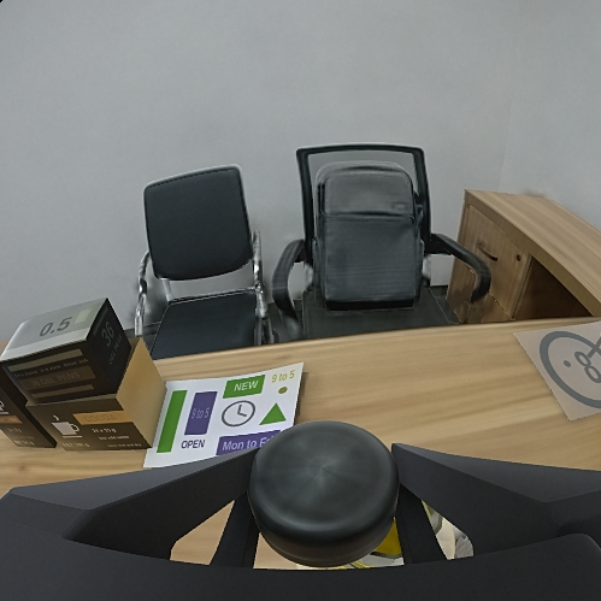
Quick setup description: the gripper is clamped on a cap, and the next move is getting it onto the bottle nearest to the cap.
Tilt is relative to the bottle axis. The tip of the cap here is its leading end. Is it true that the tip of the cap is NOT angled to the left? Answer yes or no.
yes
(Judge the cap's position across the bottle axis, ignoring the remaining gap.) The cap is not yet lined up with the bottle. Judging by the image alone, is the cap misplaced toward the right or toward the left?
Toward the left
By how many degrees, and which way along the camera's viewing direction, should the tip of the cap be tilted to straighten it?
11.1° away from the camera
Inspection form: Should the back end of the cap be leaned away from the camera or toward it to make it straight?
The back end should be leaned 11.1° toward the camera.
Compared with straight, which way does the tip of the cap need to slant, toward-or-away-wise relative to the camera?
Away from the camera
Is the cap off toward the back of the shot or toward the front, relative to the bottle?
Toward the front
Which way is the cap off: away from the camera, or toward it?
toward
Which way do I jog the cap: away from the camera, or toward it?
away
